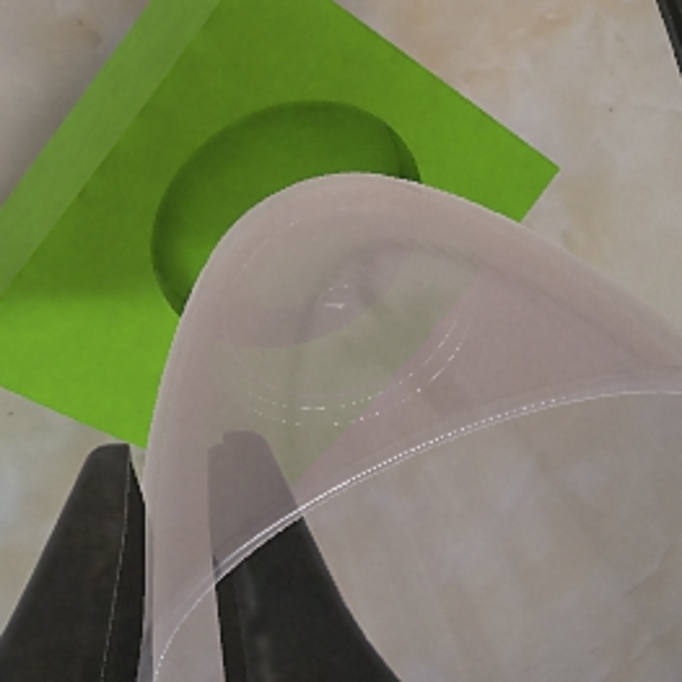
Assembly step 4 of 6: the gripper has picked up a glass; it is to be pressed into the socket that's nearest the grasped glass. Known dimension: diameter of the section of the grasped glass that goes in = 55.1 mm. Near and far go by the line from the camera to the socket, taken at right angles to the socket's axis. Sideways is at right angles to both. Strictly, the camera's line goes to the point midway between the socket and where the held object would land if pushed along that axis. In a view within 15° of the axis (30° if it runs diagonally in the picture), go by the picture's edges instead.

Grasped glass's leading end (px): (336, 300)
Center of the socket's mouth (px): (292, 232)
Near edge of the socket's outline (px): (224, 127)
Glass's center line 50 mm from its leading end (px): (421, 488)
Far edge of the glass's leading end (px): (394, 390)
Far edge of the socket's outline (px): (350, 321)
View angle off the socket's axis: 34.8 degrees
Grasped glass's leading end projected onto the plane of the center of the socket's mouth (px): (282, 217)
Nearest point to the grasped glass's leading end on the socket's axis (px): (347, 316)
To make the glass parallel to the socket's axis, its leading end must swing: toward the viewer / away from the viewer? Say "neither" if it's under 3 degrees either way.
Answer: Toward
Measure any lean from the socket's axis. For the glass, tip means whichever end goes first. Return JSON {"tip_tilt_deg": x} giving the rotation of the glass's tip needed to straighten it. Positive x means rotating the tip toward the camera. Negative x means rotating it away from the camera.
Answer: {"tip_tilt_deg": 7.3}
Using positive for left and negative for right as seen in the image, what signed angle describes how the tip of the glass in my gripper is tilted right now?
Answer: -4.6°
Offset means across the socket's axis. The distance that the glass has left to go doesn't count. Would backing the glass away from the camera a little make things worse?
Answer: No
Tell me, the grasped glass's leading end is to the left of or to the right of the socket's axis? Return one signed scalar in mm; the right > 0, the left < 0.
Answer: 0
